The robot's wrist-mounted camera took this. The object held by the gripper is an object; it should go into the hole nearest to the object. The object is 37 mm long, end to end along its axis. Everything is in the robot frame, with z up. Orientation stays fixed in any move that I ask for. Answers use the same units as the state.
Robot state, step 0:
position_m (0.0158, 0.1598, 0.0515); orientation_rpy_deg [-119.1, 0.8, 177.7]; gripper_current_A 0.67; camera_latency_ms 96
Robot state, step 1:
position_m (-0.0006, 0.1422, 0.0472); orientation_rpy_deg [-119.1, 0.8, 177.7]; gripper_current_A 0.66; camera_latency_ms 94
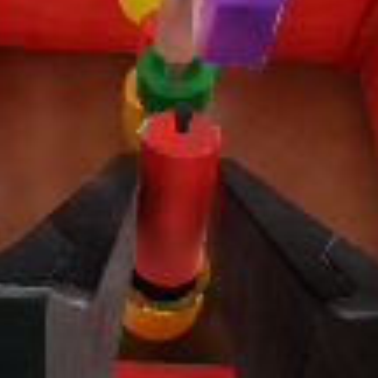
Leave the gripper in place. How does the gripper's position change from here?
(0.0000, 0.0000, 0.0000)
